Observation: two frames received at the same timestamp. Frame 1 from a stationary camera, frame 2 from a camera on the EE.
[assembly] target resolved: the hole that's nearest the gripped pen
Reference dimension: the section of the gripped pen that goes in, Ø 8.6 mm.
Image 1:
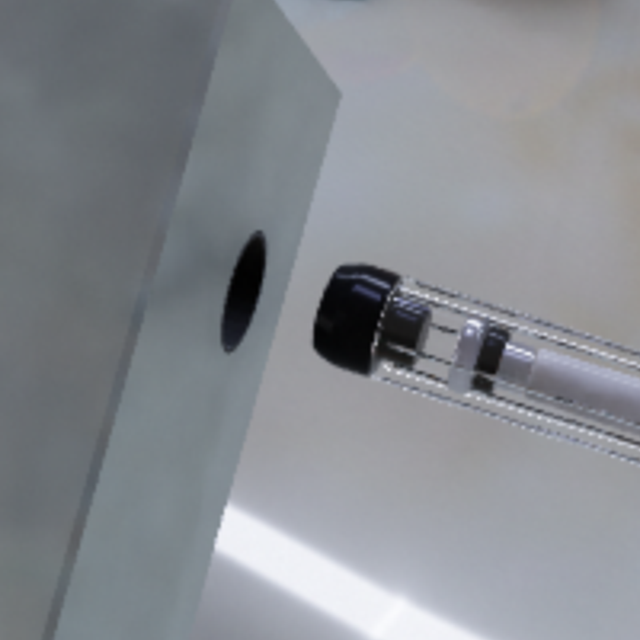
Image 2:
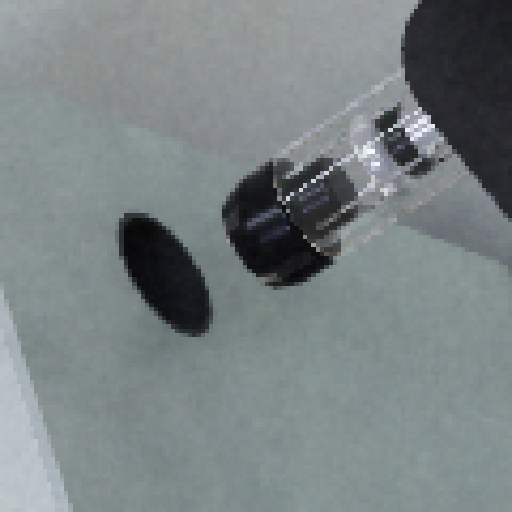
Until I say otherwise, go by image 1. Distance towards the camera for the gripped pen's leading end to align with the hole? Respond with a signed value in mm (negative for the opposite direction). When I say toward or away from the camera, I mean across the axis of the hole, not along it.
-2.5

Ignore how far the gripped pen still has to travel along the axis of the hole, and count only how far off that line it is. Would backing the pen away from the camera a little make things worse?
No

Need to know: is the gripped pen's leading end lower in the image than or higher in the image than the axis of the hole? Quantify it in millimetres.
Higher, 0.6 mm

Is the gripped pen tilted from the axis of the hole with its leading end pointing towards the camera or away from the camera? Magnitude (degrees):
Away, 0.8°
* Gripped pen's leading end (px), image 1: (327, 307)
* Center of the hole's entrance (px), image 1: (244, 292)
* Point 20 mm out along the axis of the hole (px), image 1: (481, 358)
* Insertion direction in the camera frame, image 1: [-0.96, -0.27, 0.02]
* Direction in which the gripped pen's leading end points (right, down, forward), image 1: [-0.95, -0.31, 0.04]
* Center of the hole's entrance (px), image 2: (165, 273)
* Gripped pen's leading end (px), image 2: (251, 245)
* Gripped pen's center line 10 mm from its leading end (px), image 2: (364, 168)
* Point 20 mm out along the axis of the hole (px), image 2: (380, 117)
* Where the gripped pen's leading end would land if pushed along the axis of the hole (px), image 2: (172, 301)
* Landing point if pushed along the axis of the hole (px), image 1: (238, 282)
